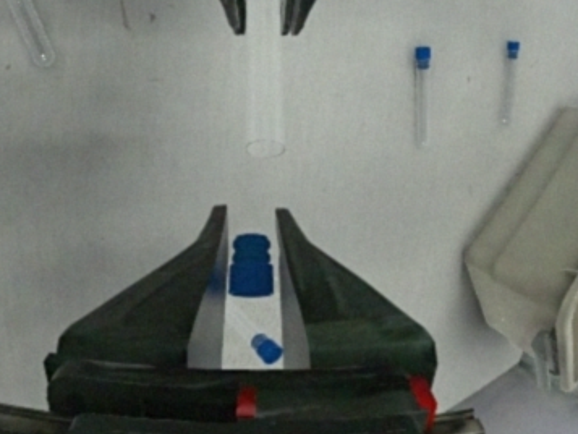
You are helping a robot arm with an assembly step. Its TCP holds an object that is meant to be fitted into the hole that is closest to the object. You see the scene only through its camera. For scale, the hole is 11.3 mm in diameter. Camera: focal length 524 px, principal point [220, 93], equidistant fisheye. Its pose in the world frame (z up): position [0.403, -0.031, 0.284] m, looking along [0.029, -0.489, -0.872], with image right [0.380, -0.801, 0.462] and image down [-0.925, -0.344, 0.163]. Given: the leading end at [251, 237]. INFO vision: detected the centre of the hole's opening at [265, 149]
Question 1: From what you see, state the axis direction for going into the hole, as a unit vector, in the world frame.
[0.81, 0.00, -0.59]
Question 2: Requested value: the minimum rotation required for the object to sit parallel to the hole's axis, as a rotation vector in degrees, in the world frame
[-1, 1, -1]
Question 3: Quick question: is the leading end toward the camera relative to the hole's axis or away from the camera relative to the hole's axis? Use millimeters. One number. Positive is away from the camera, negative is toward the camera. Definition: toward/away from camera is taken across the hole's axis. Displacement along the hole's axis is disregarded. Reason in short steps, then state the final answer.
Leading end at [251, 237], hole at [265, 149]
Gap along the axis ≈ 26.4 mm
Pushed straight in, it lands at [252, 155]
Its miss has a component of 6.4 px away from the camera
Scale that way ≈ 1.43 px/mm
Offset = 6.4 / 1.43 = 4.5 mm
Answer: 4.5
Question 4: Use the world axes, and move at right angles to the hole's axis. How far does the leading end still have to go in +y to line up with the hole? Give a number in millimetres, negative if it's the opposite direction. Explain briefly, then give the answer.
Move right ≈ 3.9 mm, along [0.38, -0.76, 0.52]
Move away from the camera ≈ -4.5 mm, along [-0.45, -0.65, -0.62]
y: 3.9 × -0.76 + -4.5 × -0.65 = 0.0 mm
Answer: 0.0
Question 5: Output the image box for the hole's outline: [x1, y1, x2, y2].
[246, 140, 284, 157]
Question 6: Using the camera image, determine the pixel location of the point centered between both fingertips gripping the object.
[250, 252]
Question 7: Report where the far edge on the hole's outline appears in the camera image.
[265, 157]
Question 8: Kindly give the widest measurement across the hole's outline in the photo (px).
37 px
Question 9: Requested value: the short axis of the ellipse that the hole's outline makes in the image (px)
17 px
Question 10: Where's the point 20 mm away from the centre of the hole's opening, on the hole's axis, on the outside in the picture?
[265, 211]
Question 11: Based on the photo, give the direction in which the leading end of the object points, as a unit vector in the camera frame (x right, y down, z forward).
[0.03, -0.86, 0.51]
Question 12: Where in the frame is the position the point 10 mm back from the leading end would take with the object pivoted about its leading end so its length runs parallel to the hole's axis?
[251, 271]
